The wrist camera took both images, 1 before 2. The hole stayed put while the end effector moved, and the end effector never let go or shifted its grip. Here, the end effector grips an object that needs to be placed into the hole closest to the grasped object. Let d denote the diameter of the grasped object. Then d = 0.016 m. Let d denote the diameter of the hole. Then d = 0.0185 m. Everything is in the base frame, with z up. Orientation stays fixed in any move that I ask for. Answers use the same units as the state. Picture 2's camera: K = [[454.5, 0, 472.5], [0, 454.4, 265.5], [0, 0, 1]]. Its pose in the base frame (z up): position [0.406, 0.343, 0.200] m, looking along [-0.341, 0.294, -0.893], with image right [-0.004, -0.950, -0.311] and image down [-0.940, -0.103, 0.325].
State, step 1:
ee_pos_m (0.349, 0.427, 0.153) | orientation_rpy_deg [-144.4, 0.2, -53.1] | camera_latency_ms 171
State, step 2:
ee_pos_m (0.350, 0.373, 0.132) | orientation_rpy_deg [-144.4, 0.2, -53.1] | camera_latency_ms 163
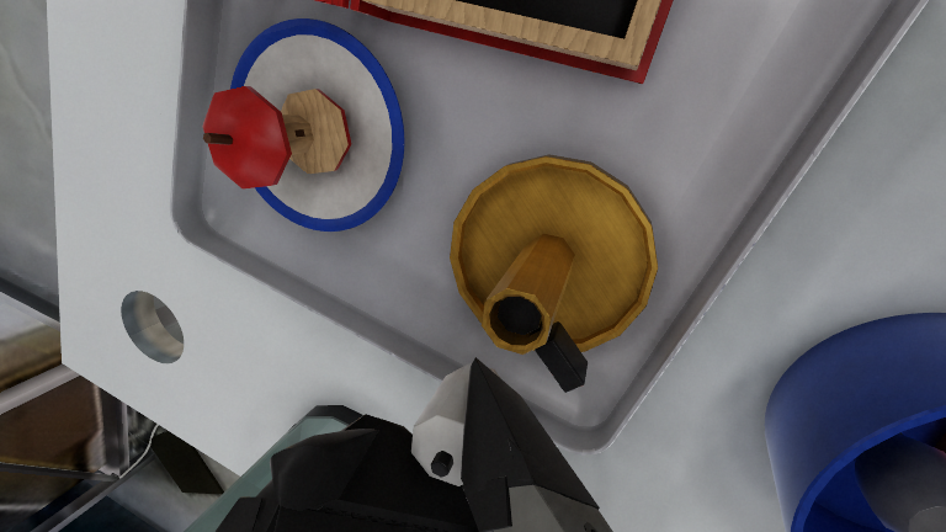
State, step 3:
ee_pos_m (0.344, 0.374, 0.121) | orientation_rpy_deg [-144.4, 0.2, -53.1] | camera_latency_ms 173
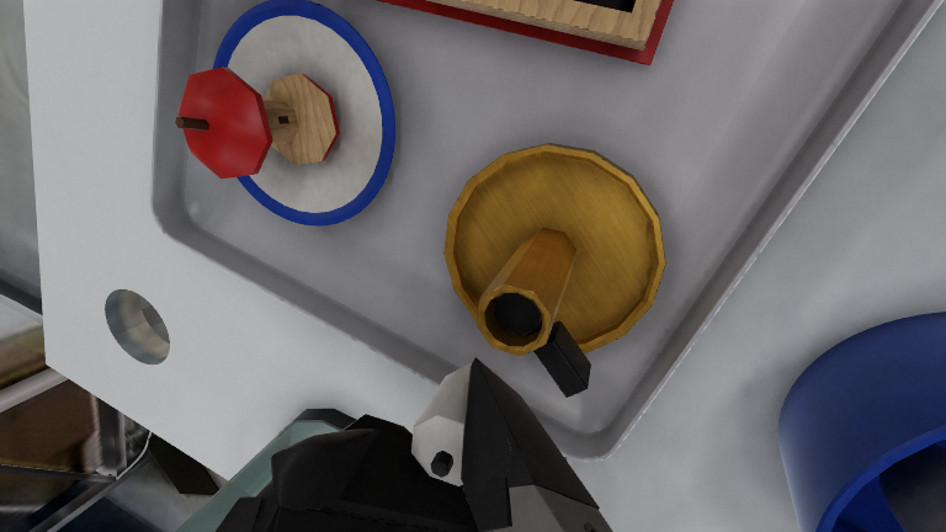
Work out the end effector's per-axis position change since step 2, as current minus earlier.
(-0.006, 0.001, -0.011)
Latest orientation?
[-144.4, 0.2, -53.1]
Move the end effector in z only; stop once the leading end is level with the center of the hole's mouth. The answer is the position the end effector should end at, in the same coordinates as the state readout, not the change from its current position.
(0.344, 0.374, 0.087)
